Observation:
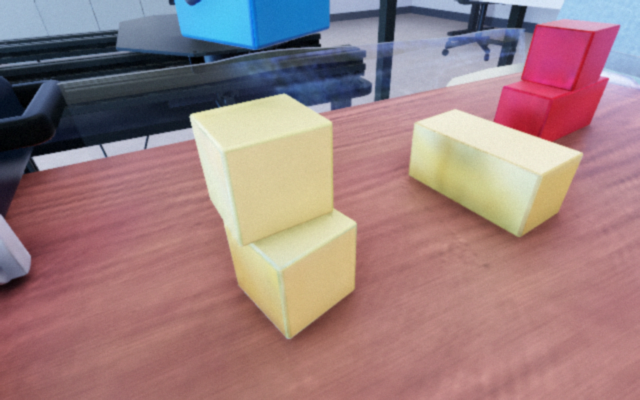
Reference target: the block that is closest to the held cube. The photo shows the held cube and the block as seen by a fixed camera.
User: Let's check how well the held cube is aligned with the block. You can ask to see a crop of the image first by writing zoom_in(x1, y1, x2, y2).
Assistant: zoom_in(80, 0, 350, 270)
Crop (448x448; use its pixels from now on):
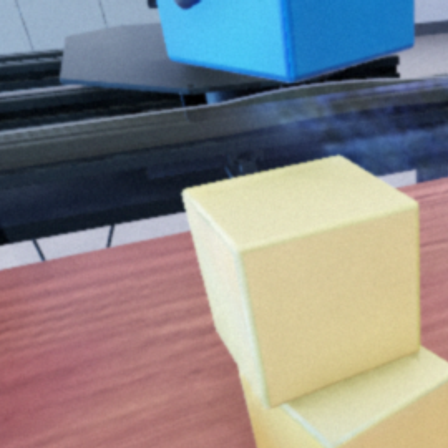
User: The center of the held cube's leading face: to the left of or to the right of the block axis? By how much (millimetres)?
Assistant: 3 mm right
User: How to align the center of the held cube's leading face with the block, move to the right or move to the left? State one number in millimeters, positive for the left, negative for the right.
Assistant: 3
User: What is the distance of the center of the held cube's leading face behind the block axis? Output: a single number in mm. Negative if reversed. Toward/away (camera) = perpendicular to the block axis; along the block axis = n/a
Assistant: 14
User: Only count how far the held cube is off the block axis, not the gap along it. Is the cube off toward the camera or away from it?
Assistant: away
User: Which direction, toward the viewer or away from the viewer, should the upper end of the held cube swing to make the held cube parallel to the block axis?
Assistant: away
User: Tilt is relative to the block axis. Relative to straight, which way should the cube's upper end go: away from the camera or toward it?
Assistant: Its upper end should go away from the camera.
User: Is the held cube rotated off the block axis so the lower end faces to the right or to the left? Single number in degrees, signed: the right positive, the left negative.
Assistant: -0.7
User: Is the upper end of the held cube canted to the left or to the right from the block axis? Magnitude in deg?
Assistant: 0.7 degrees right
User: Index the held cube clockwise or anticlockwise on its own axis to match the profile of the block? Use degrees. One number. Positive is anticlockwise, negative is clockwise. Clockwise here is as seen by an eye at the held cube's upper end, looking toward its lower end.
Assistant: -21.9
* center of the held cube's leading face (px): (294, 55)
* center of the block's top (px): (296, 194)
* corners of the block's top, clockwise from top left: (178, 187), (340, 153), (425, 200), (233, 252)
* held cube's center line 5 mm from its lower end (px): (290, 21)
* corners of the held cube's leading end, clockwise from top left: (165, 61), (296, 33), (417, 49), (292, 85)
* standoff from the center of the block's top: 18 mm
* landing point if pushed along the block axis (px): (307, 165)
